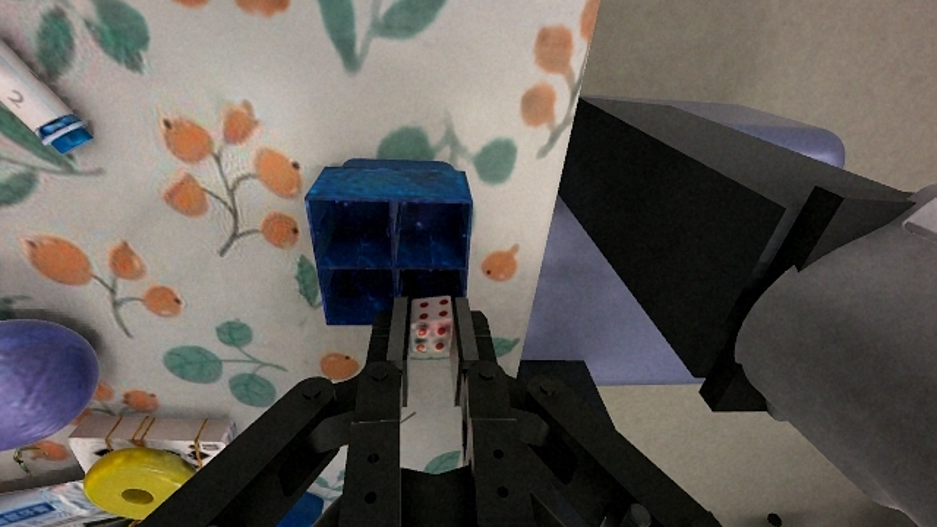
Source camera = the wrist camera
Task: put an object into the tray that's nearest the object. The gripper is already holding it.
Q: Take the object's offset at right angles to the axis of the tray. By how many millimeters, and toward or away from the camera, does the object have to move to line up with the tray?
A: 2.2 mm away from the camera.
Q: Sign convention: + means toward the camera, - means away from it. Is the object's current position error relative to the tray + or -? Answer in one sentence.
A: The error is +.
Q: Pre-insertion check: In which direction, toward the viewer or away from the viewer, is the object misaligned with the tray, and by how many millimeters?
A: Toward the viewer, 2.2 mm
